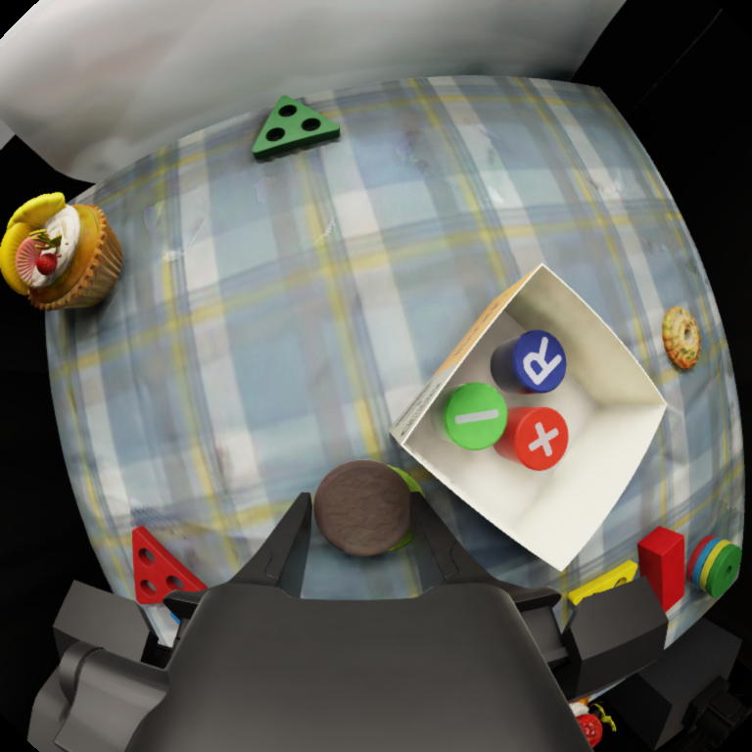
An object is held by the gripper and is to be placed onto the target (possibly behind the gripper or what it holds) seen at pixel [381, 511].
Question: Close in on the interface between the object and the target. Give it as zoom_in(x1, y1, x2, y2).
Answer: zoom_in(240, 390, 470, 620)
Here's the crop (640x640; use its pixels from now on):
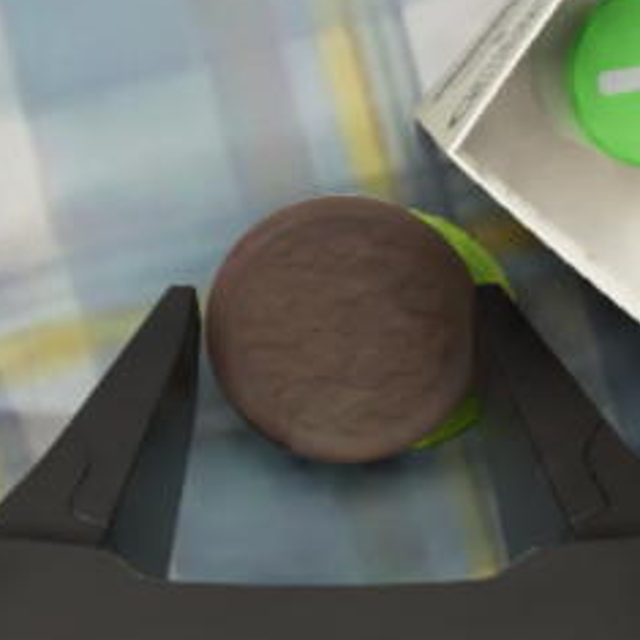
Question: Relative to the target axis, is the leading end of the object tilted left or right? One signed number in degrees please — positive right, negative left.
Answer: -0.7
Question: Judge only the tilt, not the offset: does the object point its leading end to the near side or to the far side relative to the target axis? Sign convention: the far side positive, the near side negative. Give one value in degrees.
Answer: 7.7
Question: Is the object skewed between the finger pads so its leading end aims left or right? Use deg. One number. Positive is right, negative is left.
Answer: 0.5
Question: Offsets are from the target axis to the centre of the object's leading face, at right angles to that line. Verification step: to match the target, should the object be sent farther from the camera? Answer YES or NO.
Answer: YES
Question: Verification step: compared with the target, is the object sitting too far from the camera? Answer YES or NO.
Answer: NO
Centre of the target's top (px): (394, 338)
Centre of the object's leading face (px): (344, 326)
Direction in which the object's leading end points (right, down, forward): [-0.04, 0.20, 0.98]
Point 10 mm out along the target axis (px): (397, 357)
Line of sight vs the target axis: 18.7°
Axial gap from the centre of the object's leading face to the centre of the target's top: 5.4 mm
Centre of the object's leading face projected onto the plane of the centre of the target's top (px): (344, 316)
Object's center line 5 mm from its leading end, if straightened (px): (344, 335)
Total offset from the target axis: 9.5 mm
